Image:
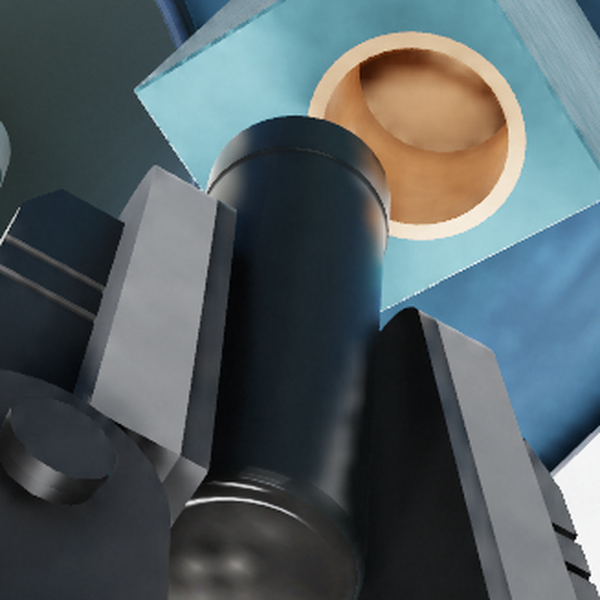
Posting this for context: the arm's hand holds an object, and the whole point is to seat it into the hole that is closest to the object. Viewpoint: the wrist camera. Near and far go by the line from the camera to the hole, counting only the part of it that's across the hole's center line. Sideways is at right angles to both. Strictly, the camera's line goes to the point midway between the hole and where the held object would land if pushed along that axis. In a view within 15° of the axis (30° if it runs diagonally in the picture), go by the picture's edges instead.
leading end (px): [299, 194]
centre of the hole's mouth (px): [414, 138]
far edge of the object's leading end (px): [265, 263]
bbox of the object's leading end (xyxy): [209, 114, 389, 270]
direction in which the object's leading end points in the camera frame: [0.09, -0.45, 0.89]
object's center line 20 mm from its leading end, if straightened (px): [242, 293]
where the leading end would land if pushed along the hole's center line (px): [333, 134]
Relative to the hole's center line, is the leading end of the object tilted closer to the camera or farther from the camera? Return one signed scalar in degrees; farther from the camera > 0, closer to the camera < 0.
-5
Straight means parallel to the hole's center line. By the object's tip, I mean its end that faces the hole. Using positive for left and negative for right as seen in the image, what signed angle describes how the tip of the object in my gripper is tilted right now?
10°
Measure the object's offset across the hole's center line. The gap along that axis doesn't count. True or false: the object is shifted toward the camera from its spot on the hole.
False
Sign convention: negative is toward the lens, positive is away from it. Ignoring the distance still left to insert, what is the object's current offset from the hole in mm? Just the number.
3.3
